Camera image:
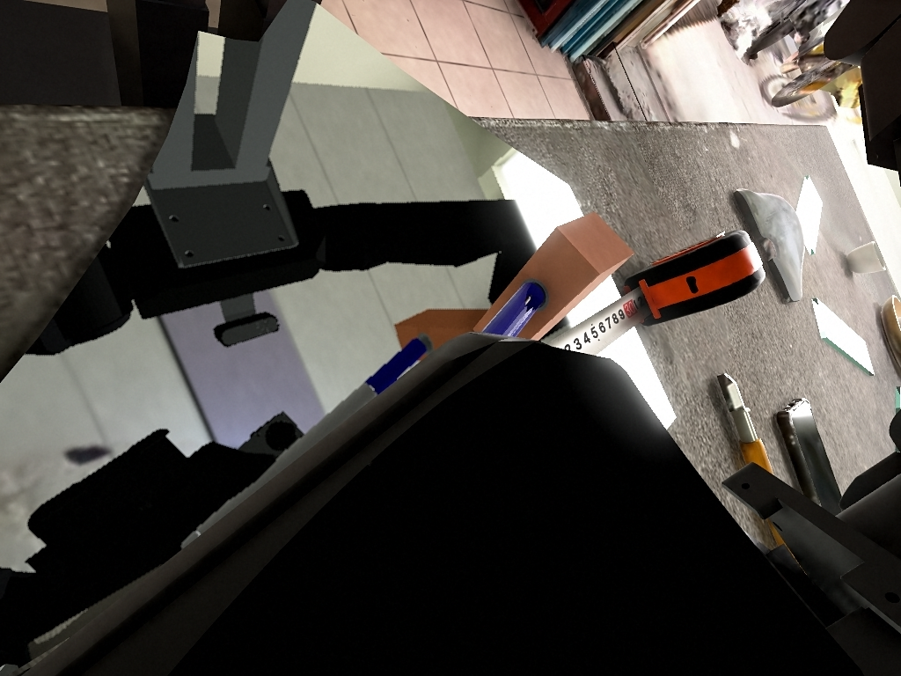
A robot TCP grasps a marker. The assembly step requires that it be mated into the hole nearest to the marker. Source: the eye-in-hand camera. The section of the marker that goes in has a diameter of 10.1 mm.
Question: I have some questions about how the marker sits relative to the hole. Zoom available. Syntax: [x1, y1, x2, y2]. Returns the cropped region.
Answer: [450, 240, 560, 350]
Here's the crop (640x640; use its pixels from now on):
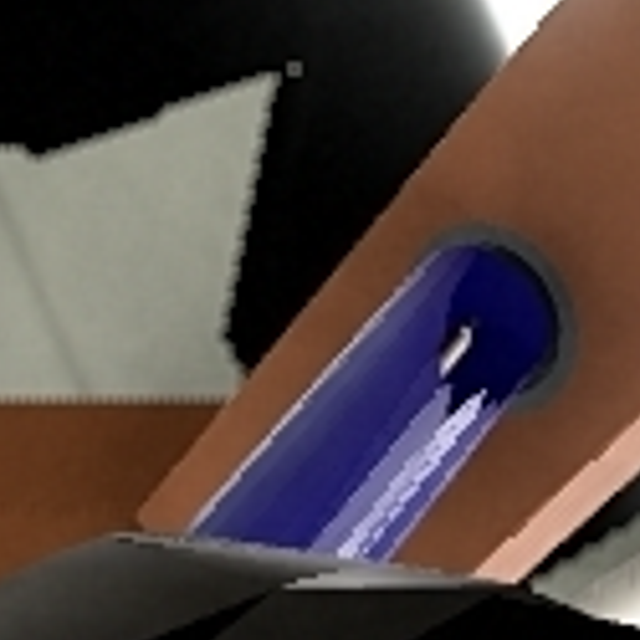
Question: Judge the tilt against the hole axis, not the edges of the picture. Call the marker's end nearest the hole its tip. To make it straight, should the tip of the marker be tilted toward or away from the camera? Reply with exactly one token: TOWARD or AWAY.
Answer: TOWARD
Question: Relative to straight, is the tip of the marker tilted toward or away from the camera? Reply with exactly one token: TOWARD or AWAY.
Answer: AWAY
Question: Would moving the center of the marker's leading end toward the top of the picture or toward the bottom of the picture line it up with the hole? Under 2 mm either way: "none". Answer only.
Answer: none
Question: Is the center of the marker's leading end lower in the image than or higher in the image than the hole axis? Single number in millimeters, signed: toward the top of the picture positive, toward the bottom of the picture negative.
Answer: 1
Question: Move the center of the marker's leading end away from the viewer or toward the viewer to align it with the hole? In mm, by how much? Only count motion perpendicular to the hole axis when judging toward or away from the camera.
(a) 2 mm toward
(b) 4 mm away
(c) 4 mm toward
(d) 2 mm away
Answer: d
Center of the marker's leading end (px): (478,314)
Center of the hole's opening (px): (489,320)
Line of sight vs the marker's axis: 37°
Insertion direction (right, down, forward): [0.70, -0.38, 0.61]
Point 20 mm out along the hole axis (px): (305,423)
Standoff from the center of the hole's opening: 3 mm
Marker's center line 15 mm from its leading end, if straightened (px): (339,391)
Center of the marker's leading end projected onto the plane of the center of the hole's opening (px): (500,302)
